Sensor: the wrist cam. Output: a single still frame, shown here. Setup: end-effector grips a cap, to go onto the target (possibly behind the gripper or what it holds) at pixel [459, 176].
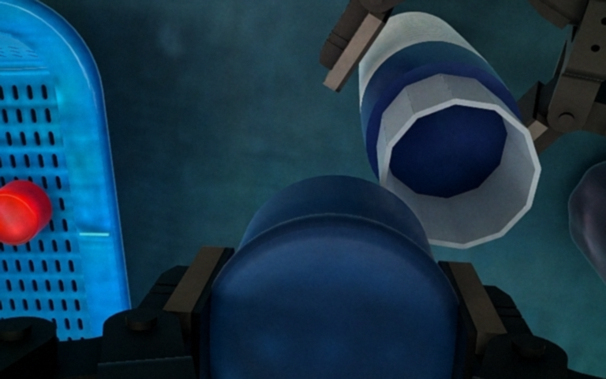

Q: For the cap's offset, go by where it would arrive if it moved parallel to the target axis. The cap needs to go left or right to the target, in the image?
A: Right

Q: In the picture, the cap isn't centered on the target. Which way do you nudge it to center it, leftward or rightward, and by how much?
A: Rightward, 33 mm

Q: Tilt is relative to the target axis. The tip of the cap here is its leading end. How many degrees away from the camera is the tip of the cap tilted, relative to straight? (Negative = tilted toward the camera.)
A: 2°

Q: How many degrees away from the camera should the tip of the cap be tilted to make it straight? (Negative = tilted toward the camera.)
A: -2°

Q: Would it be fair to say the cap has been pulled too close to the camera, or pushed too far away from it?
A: pushed

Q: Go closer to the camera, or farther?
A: Closer.

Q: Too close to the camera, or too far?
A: Too far.
